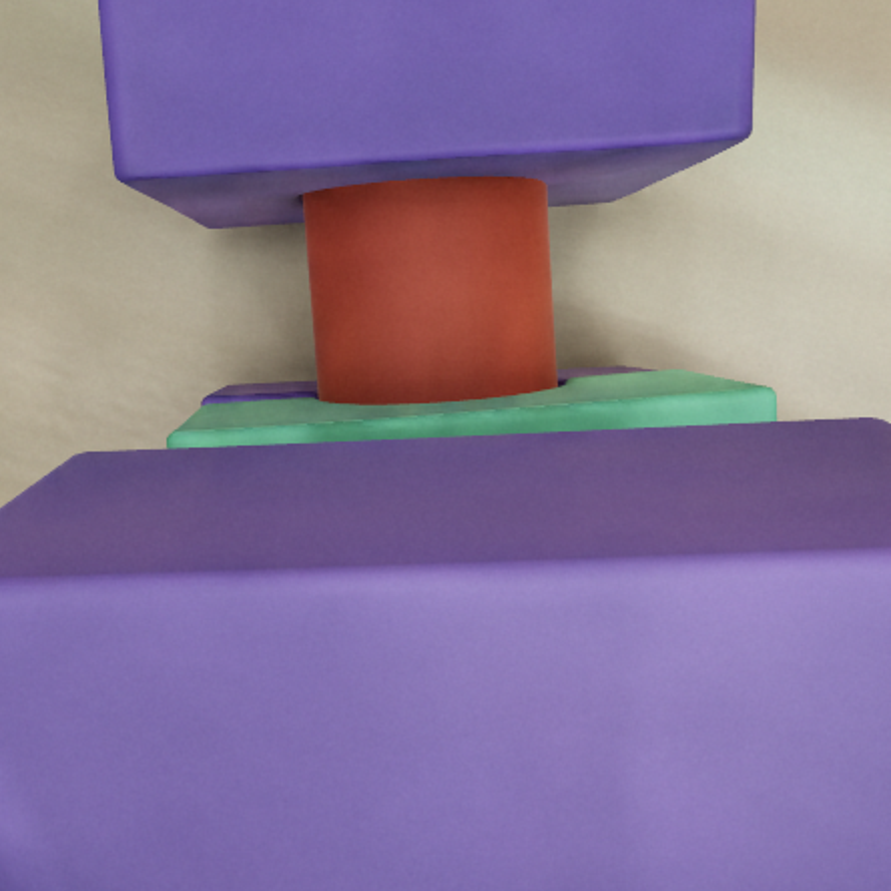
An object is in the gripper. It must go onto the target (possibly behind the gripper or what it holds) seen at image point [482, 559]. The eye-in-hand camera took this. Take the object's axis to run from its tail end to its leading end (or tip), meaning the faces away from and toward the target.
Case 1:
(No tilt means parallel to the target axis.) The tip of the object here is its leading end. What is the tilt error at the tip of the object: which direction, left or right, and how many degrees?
Right, 5°
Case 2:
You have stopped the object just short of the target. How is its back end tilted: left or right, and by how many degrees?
Left, 5°
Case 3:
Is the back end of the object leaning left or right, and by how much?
Left, 5°
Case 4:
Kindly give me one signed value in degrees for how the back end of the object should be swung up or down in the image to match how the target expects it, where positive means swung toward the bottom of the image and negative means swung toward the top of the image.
-6°
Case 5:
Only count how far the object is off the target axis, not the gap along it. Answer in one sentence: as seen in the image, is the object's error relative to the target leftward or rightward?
Its error is leftward.
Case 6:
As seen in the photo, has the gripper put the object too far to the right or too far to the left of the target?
It has put it too far to the left.
